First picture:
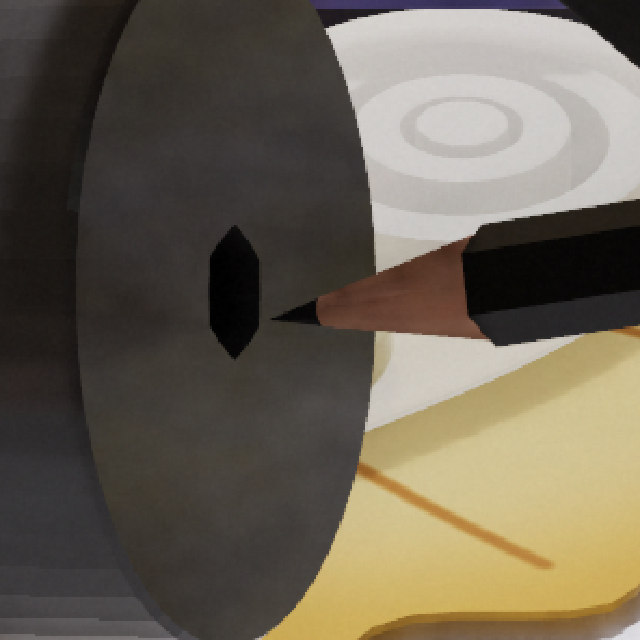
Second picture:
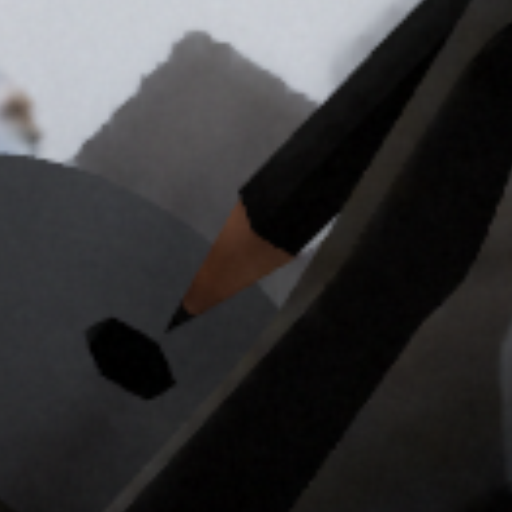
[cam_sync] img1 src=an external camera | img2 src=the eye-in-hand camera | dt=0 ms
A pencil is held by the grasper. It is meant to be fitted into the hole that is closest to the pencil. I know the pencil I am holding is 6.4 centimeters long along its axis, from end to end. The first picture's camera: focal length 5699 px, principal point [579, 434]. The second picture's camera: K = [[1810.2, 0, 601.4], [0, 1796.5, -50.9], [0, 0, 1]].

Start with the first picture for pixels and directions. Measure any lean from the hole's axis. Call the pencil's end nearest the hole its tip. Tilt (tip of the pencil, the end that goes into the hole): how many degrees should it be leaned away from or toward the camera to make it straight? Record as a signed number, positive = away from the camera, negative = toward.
-3.7°
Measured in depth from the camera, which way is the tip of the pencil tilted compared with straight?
Away from the camera
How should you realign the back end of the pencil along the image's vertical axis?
Tilt it down
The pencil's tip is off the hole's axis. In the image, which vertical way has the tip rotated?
Down
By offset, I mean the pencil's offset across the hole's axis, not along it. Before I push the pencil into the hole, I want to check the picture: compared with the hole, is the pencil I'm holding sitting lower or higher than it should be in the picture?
lower
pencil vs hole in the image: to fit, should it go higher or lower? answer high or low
high
